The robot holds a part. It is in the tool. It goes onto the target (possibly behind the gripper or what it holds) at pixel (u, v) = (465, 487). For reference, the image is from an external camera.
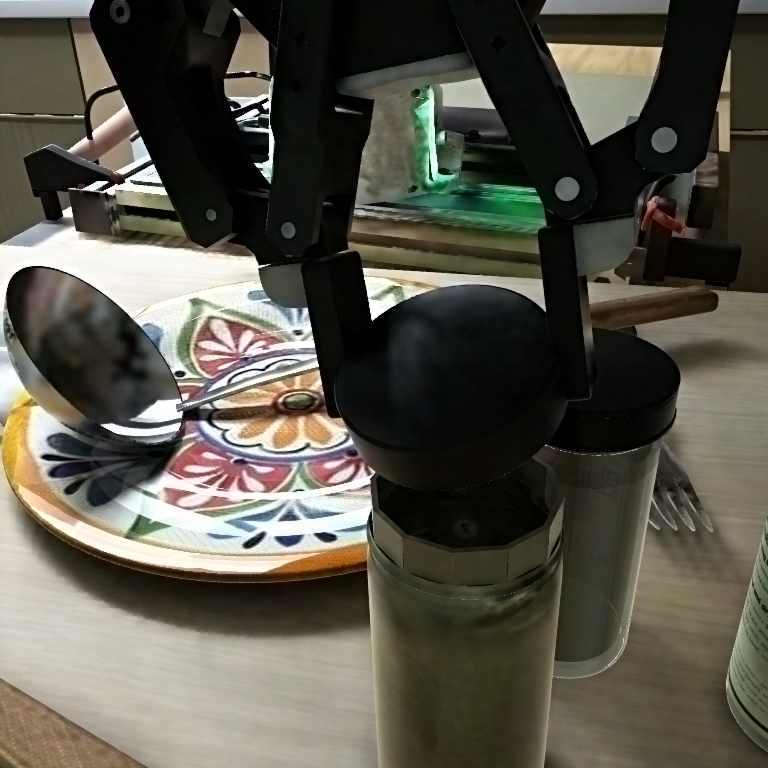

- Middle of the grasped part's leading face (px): (456, 400)
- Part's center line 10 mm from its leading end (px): (446, 370)
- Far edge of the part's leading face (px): (451, 326)
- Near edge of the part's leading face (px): (463, 489)
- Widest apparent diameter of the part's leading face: 225 px
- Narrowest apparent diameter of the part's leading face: 160 px
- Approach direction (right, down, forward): [0.03, 0.86, 0.51]
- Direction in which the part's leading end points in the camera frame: [0.30, 0.67, 0.68]
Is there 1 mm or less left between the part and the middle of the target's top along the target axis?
No
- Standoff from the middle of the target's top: 19.1 mm
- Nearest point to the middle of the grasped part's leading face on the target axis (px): (466, 418)
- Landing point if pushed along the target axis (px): (455, 467)
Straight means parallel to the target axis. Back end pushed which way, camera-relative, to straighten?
Away from the camera.
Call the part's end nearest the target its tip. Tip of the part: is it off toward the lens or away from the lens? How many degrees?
Away from the lens, 16°
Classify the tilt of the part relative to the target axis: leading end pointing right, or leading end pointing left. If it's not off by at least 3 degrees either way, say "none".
Right
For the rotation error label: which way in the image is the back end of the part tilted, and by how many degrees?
Left, 14°
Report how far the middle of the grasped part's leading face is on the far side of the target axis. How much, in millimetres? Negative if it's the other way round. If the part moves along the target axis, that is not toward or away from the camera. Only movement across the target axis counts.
7.6
